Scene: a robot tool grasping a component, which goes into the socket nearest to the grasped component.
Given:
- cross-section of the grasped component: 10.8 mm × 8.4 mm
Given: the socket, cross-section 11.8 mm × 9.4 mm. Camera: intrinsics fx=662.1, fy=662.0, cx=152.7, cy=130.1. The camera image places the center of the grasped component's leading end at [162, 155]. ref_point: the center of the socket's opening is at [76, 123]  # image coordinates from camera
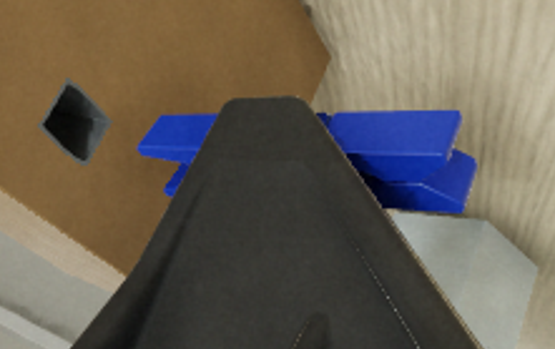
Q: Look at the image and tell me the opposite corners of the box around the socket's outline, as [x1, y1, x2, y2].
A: [41, 81, 109, 164]

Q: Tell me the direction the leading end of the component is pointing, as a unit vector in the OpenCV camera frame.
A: [-0.75, 0.01, 0.67]

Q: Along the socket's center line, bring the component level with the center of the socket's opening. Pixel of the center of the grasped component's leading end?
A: [88, 140]

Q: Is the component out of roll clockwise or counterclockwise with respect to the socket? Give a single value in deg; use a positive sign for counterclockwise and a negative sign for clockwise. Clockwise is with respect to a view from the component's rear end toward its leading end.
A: -17

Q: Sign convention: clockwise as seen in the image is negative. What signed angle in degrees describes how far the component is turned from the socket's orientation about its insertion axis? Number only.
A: -17

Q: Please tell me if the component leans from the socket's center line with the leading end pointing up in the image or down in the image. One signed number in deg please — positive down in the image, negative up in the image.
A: 8

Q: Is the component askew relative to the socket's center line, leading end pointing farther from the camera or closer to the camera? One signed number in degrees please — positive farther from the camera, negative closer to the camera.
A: 0

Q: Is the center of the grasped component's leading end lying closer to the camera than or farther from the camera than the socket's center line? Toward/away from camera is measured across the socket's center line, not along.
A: farther

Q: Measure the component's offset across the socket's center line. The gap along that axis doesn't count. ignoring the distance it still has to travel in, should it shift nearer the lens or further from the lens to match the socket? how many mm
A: nearer the lens, 3 mm

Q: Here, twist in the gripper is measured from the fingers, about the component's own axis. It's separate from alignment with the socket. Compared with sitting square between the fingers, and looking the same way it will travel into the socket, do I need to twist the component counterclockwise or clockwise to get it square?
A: counterclockwise

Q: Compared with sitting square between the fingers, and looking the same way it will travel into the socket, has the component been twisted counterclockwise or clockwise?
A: clockwise
